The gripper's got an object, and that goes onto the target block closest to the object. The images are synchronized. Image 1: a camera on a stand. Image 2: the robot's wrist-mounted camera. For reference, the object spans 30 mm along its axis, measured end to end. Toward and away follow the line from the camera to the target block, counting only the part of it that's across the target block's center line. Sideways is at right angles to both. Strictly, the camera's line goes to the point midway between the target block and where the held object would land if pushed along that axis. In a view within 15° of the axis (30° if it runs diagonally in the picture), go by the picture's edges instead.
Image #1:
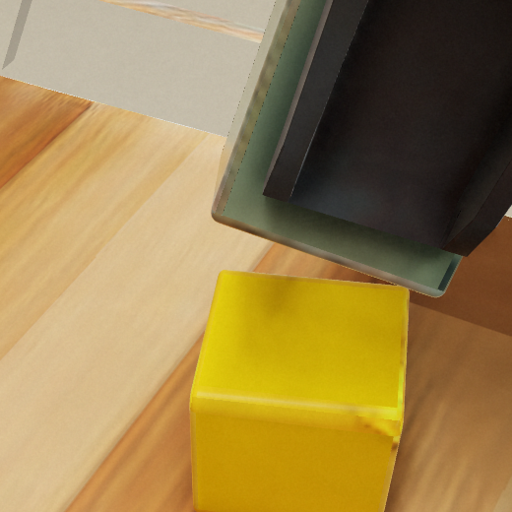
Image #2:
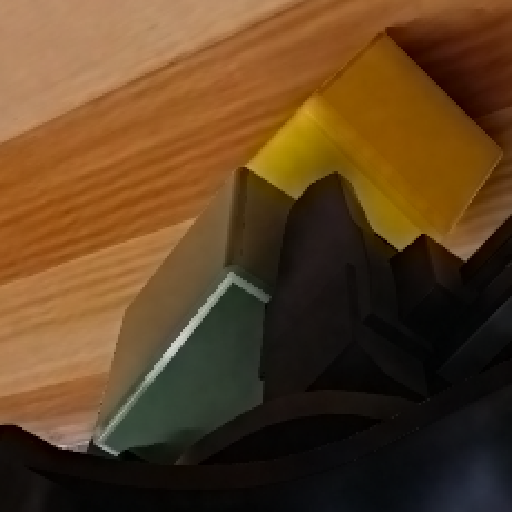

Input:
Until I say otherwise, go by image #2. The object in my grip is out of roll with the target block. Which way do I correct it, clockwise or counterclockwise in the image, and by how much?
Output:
Clockwise, by 3°.
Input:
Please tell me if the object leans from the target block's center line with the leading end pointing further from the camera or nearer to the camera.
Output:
Further
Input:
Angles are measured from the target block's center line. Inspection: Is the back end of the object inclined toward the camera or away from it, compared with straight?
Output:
The back end is inclined 23° toward the camera.
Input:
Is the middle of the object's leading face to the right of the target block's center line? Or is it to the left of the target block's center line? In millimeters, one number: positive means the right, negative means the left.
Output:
+0.6
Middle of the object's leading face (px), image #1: (319, 227)
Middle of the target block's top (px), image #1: (304, 336)
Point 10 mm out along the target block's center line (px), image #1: (309, 285)
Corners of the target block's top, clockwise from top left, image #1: (218, 263), (412, 281), (405, 422), (187, 396)
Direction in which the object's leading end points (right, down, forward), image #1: [-0.31, 0.83, 0.46]
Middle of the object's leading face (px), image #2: (265, 291)
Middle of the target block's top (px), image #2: (323, 218)
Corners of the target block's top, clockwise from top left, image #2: (304, 100), (446, 241), (341, 323), (212, 198)
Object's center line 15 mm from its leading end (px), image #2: (264, 349)
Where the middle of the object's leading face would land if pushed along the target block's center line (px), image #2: (327, 220)
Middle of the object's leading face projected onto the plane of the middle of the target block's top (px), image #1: (308, 335)
